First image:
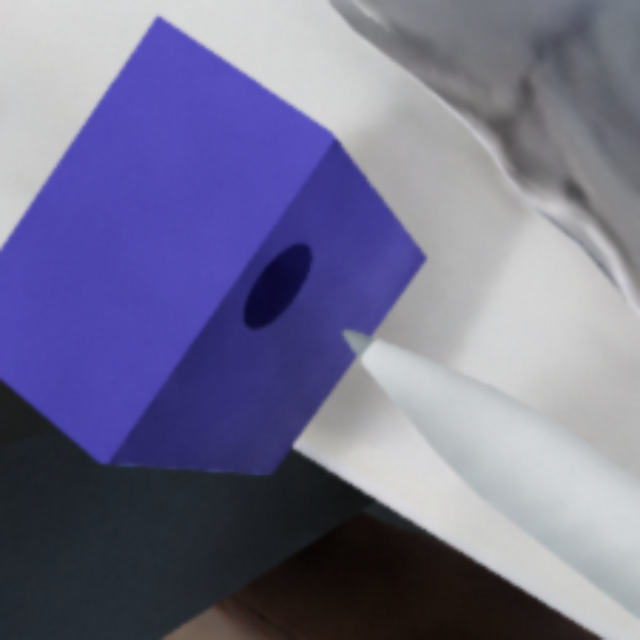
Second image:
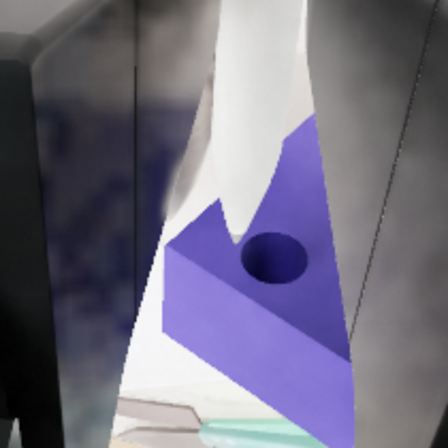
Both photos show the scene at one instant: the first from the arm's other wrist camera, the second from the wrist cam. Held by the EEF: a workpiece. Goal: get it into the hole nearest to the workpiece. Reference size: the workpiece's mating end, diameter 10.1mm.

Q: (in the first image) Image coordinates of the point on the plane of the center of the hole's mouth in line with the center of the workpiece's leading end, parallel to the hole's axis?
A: (243, 257)
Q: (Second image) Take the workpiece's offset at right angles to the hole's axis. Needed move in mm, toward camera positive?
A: -9.8 mm
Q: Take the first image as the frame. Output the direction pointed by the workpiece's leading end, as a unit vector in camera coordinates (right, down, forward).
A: [-0.77, -0.59, 0.23]
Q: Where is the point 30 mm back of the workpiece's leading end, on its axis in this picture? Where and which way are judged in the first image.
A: (586, 511)
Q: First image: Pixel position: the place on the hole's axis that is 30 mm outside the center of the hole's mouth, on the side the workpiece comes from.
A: (481, 437)
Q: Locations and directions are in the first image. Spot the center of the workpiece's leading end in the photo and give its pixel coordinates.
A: (344, 331)
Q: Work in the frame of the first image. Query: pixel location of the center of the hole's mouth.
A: (278, 287)
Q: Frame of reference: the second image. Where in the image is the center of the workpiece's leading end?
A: (235, 242)
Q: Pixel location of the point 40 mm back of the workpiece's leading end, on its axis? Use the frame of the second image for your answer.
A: (256, 41)
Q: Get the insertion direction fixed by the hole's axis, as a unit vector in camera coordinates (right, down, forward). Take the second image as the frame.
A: [-0.06, 0.69, 0.72]
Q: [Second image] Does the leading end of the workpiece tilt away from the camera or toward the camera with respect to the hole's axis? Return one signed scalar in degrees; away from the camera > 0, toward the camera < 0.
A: 0
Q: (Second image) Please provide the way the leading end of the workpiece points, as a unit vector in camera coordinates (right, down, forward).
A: [-0.06, 0.69, 0.72]
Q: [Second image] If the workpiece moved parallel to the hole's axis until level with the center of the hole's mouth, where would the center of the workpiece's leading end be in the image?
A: (230, 296)
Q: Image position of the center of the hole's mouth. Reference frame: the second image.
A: (274, 257)
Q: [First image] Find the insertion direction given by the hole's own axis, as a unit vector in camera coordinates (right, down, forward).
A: [-0.77, -0.59, 0.23]
